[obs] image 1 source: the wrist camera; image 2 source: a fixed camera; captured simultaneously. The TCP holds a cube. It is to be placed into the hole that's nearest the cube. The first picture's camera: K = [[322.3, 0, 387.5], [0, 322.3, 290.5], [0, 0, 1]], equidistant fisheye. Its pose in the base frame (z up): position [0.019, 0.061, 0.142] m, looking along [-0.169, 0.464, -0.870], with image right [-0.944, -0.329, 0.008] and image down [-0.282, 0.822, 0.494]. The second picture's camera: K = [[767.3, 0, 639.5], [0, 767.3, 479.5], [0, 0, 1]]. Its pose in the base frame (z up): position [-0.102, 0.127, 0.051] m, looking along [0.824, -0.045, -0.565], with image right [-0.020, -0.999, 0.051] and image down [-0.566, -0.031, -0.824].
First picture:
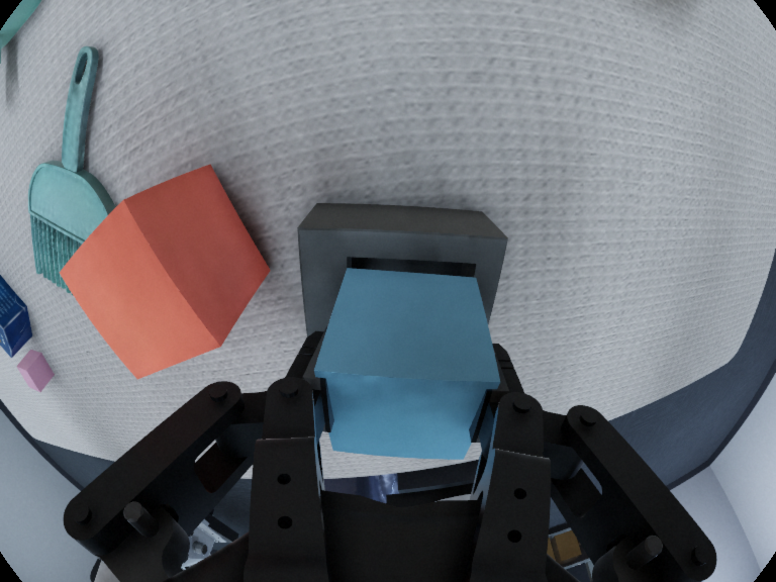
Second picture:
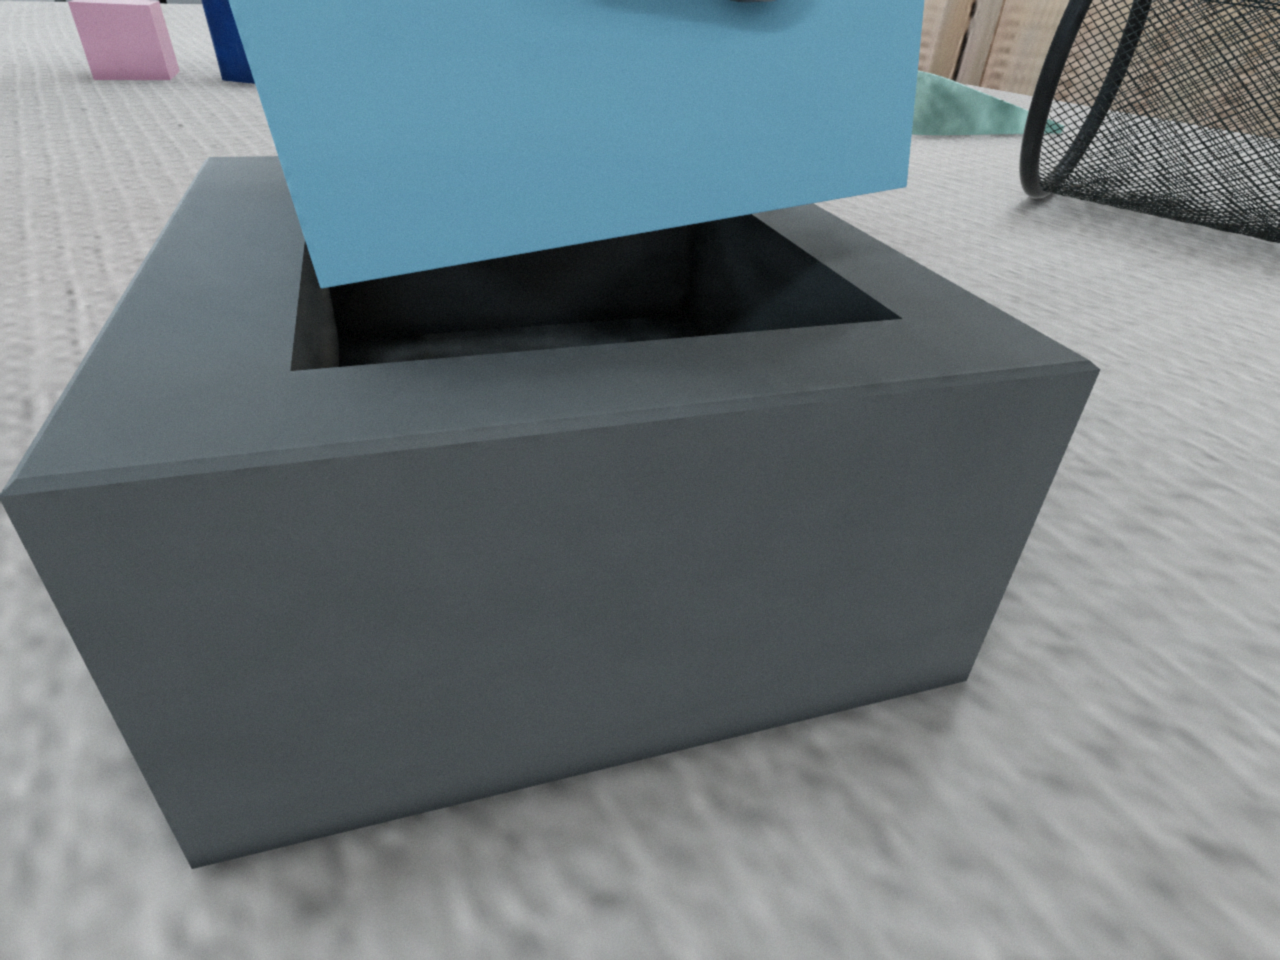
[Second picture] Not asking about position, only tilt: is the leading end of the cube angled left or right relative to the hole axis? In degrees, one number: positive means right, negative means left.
7.6
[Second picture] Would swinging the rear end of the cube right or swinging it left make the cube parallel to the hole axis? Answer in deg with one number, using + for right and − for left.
7.6
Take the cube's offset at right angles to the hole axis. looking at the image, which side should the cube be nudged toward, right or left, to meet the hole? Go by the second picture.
left
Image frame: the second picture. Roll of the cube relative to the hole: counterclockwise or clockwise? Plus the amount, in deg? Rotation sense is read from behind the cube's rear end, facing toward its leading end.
Counterclockwise, 1.0°
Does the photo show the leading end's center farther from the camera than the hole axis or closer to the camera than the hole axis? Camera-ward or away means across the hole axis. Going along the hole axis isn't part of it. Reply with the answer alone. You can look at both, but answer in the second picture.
Farther
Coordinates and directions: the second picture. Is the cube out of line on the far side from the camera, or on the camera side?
On the far side from the camera, 0.6 mm.
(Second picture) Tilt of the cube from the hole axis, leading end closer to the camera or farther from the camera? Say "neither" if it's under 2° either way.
Closer
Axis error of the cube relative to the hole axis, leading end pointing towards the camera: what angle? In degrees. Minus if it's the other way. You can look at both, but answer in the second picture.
3.0
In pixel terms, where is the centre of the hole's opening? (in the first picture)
(407, 315)
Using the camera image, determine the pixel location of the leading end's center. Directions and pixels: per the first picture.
(407, 322)
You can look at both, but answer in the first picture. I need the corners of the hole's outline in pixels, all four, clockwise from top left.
(346, 256), (476, 262), (456, 361), (348, 358)
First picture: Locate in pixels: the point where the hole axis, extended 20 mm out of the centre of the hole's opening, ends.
(410, 343)
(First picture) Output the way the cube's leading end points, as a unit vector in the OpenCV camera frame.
[0.08, -0.59, 0.81]
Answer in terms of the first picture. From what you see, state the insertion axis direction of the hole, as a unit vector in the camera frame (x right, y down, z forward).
[-0.01, -0.49, 0.87]
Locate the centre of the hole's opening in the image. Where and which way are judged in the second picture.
(562, 243)
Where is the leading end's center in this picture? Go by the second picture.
(568, 183)
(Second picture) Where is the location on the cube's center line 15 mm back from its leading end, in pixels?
(547, 21)
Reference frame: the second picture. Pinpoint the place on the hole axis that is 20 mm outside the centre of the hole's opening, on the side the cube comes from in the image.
(561, 37)
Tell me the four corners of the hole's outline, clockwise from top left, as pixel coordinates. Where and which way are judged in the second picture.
(310, 188), (700, 178), (906, 318), (287, 371)
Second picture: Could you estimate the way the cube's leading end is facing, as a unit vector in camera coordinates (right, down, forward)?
[0.09, 0.84, 0.53]
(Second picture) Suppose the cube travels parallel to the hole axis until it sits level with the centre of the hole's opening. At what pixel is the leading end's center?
(568, 241)
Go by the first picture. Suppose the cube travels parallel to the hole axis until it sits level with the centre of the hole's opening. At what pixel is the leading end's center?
(406, 313)
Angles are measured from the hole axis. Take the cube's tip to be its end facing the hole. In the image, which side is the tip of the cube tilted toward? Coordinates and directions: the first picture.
Right
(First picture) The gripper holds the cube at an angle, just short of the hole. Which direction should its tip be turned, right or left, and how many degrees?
Left, 5.7 degrees
